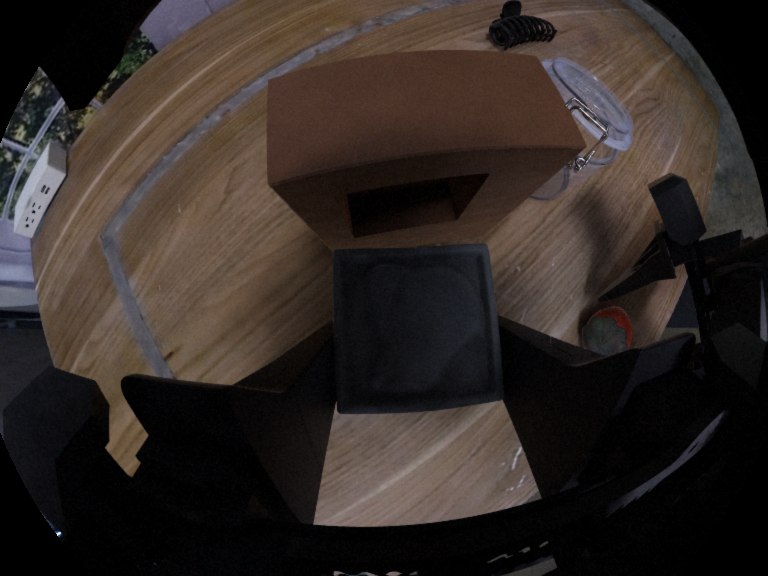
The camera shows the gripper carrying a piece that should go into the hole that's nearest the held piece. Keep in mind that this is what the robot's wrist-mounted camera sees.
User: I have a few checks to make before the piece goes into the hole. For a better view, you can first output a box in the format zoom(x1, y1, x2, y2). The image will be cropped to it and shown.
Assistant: zoom(270, 40, 600, 370)
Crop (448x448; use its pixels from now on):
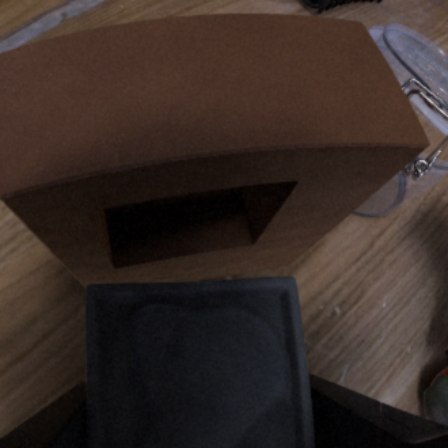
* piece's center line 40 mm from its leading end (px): [195, 438]
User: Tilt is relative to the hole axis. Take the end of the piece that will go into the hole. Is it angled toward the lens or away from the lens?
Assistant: Away from the lens
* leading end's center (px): [186, 309]
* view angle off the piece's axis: 72°
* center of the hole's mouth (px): [190, 230]
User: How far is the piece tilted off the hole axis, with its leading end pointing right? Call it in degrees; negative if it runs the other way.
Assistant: 6
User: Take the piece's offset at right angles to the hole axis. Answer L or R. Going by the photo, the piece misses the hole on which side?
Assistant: L
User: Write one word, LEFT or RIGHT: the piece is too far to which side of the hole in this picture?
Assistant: LEFT
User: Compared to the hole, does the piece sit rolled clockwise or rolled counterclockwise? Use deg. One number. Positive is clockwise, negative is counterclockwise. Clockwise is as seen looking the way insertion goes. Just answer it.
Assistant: 1
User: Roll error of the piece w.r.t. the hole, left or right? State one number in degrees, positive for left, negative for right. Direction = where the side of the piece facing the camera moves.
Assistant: -1
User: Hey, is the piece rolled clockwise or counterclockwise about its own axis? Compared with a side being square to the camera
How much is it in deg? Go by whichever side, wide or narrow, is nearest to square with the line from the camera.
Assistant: clockwise, 5°
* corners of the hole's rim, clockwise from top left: [86, 212], [299, 180], [254, 244], [114, 269]
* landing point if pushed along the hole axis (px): [172, 239]
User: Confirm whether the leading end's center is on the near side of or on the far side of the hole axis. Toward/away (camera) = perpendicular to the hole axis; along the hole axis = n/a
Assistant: far side
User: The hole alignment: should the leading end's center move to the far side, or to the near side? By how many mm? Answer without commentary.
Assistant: near side, 4.5 mm
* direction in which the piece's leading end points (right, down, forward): [-0.05, -0.97, 0.25]
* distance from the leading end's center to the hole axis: 7.7 mm
